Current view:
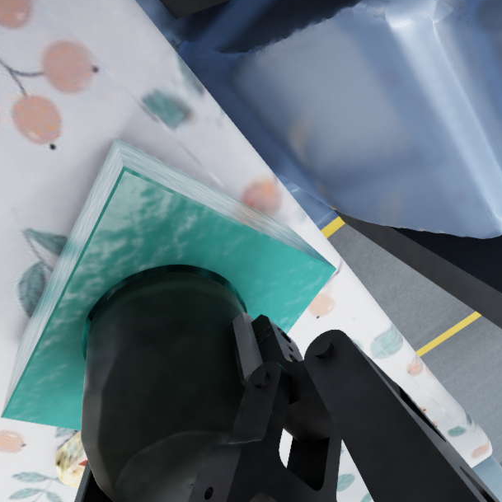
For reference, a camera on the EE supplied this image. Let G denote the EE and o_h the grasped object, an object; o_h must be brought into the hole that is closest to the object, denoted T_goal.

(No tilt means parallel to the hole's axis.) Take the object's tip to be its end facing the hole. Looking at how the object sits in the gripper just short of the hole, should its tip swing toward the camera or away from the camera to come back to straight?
Its tip should swing 4° toward the camera.
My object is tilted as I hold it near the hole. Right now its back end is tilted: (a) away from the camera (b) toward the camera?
b
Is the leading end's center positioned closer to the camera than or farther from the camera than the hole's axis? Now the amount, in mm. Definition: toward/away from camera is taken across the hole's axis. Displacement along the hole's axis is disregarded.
closer, 0.3 mm
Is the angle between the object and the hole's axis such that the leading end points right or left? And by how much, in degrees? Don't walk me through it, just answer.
right, 4°
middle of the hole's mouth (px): [168, 337]
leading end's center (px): [170, 343]
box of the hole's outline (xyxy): [81, 264, 247, 397]
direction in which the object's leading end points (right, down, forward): [-0.12, -0.43, 0.90]
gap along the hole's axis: 4.6 mm
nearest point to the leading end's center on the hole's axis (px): [170, 344]
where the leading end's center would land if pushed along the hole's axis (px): [168, 337]
